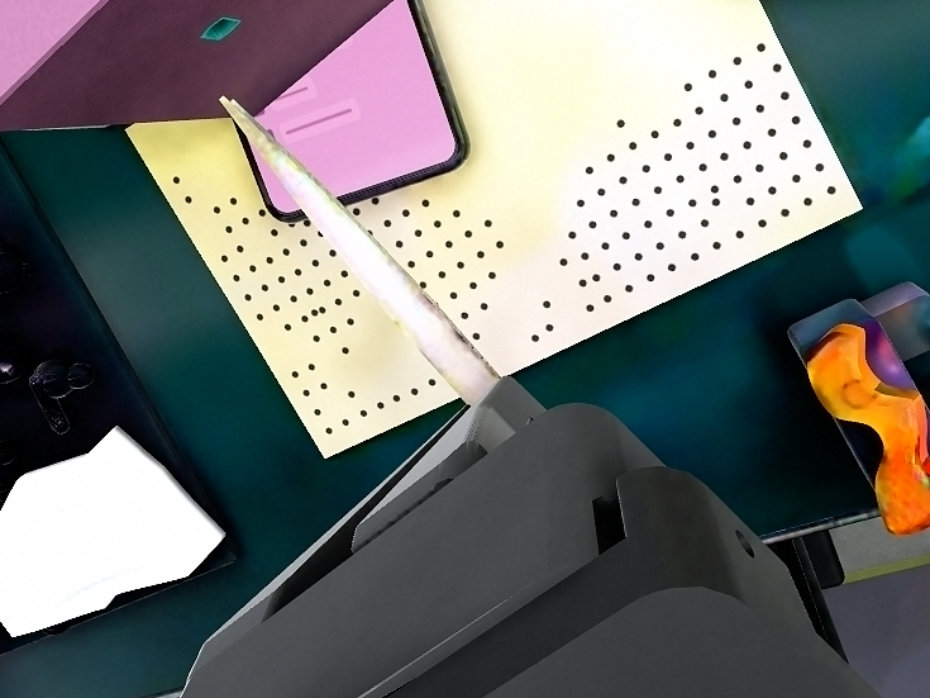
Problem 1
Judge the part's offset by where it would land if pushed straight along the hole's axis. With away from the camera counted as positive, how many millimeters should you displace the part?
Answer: 9.4 mm
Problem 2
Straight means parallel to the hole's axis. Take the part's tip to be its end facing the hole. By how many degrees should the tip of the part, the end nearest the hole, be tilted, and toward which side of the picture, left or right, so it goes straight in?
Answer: 5° to the right
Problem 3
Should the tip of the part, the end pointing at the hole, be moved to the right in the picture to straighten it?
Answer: Yes
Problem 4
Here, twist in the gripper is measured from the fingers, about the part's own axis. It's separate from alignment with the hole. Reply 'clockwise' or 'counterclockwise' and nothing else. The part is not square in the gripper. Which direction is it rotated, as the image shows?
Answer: clockwise
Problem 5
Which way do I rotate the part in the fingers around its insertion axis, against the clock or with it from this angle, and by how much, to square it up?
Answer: Against the clock, 12°
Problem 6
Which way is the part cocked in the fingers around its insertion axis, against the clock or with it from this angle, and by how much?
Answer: With the clock, 12°
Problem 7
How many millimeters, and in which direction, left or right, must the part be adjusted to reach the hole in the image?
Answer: 8.3 mm, right
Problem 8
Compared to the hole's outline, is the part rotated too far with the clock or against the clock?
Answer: with
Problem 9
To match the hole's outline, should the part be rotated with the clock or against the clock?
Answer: against
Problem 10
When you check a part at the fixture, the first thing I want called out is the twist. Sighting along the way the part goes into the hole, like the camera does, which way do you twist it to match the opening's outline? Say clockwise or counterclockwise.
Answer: counterclockwise
